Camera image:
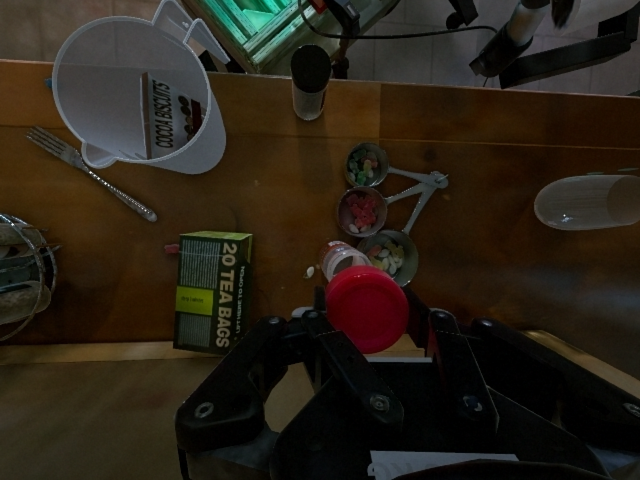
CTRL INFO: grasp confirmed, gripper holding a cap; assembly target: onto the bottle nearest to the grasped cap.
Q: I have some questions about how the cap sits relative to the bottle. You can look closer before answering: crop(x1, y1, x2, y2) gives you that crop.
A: crop(290, 220, 440, 370)
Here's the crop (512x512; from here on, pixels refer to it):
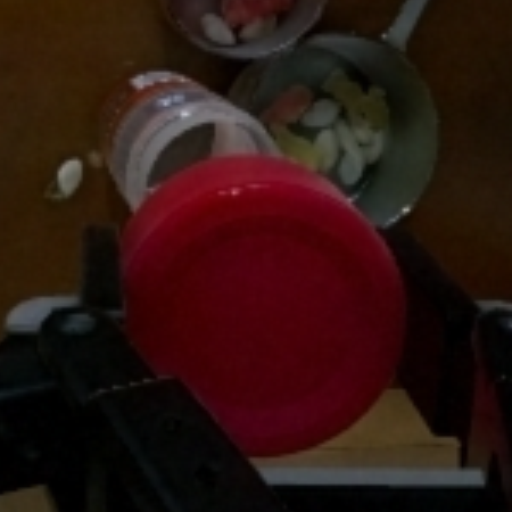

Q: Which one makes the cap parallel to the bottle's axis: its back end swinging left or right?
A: Right

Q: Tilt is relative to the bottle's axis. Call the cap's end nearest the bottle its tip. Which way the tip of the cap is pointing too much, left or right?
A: It points too much to the right.

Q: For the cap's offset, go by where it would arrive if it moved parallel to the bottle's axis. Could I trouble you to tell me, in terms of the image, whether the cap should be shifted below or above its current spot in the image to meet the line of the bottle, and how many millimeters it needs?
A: Below, 2 mm
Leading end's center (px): (243, 282)
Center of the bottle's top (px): (206, 181)
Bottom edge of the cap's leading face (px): (240, 405)
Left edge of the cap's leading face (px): (111, 281)
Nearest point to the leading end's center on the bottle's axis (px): (310, 290)
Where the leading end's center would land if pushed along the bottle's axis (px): (164, 175)
